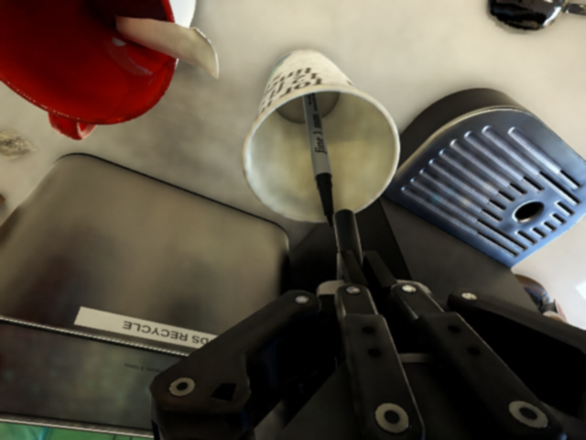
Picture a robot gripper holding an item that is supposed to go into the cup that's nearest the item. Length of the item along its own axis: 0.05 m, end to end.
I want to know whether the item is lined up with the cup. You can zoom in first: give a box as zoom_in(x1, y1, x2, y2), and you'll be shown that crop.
zoom_in(180, 0, 530, 350)
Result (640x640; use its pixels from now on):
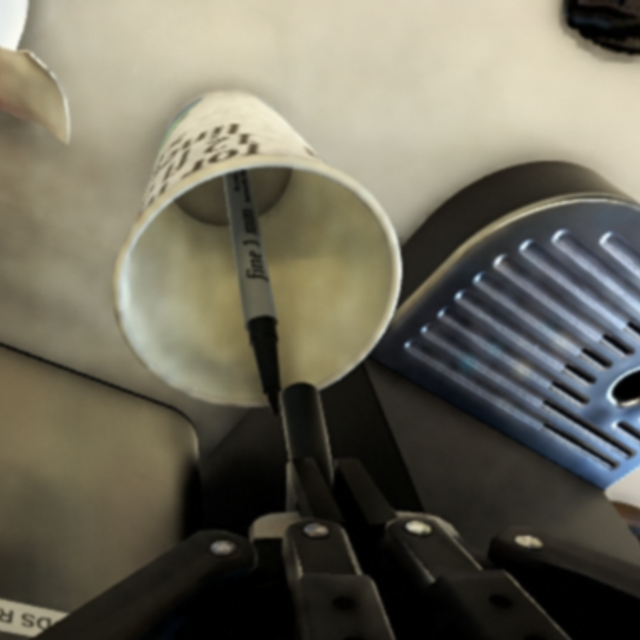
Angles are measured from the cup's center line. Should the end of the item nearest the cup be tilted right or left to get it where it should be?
left
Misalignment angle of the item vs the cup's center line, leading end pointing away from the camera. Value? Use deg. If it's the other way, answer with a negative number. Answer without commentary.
0
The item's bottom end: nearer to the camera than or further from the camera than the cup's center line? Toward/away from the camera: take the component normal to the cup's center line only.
Further
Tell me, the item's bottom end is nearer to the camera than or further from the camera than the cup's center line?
Further
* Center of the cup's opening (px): x=257, y=301
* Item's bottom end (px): x=299, y=396
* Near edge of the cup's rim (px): x=224, y=173
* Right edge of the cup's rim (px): x=393, y=265
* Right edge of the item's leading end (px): x=318, y=392
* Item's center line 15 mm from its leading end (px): x=305, y=430
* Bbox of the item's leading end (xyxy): [280, 382, 318, 410]
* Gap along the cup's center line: 19.6 mm
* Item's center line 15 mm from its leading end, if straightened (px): x=308, y=430
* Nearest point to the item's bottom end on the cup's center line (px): x=266, y=338
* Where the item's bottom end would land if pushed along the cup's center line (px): x=289, y=358
